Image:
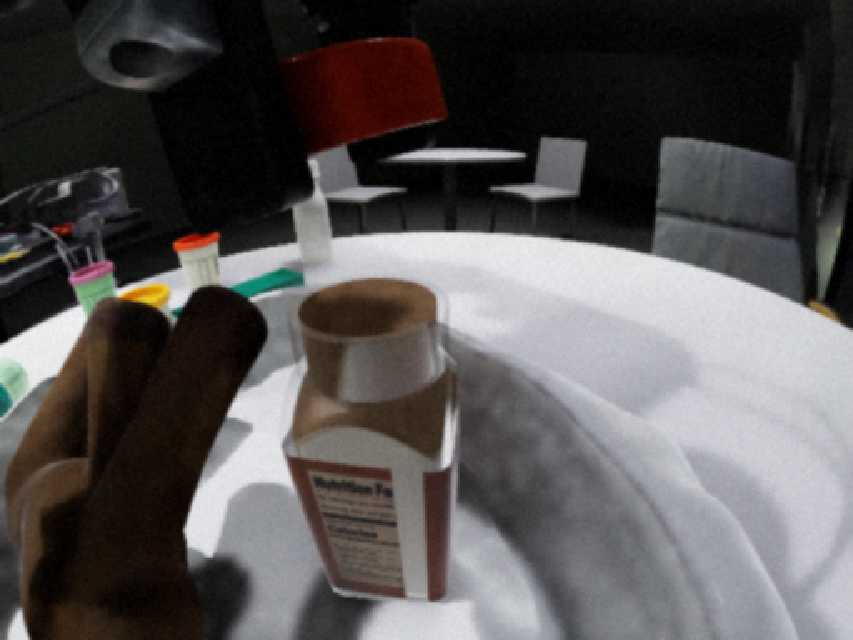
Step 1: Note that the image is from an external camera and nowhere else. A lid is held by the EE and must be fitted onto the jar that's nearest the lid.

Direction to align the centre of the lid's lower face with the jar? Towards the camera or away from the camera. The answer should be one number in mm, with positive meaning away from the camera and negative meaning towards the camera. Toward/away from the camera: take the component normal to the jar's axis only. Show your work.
Bottom at (337, 146), jar at (367, 302)
Gap along the axis ≈ 35.8 mm
Pushed straight on, it lands at (352, 314)
Its miss has a component of 10.6 px towards the camera
Scale that way ≈ 1.81 px/mm
Offset = 10.6 / 1.81 = 5.9 mm
Final answer: 5.9
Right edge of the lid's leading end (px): (447, 118)
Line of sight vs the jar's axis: 67 deg
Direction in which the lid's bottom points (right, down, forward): [0.24, 0.87, 0.43]
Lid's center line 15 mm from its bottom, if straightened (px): (333, 71)
